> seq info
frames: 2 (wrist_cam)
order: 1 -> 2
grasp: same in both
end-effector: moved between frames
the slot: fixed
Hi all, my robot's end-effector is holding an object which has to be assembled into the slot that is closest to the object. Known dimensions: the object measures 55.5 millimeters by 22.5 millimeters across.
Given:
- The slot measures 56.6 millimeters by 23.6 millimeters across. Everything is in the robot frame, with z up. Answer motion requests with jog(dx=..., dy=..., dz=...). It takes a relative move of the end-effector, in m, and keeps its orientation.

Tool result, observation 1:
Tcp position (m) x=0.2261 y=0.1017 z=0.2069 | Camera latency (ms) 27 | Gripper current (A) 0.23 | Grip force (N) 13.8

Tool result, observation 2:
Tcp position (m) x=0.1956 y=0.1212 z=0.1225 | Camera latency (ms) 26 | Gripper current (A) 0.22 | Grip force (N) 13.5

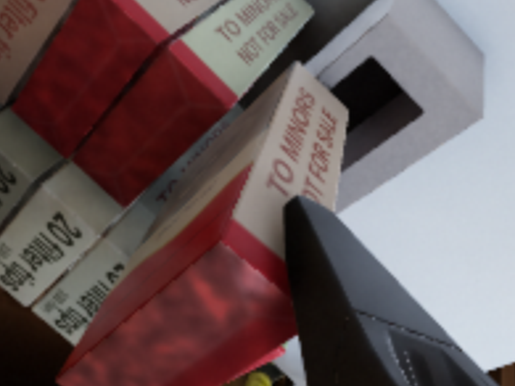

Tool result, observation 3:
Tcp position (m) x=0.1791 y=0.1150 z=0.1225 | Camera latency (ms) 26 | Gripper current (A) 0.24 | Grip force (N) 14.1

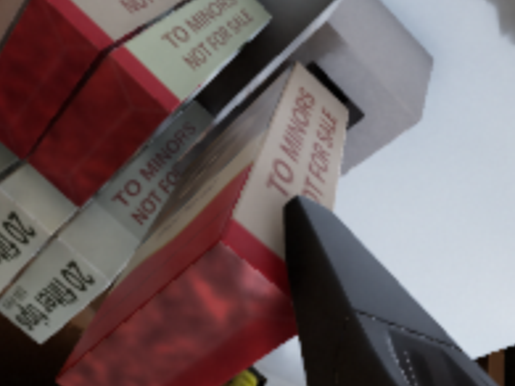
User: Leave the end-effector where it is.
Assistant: jog(dx=0.0000, dy=0.0000, dz=0.0000)
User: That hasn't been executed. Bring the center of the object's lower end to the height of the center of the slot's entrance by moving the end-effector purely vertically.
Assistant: jog(dx=0.0000, dy=0.0000, dz=-0.0066)
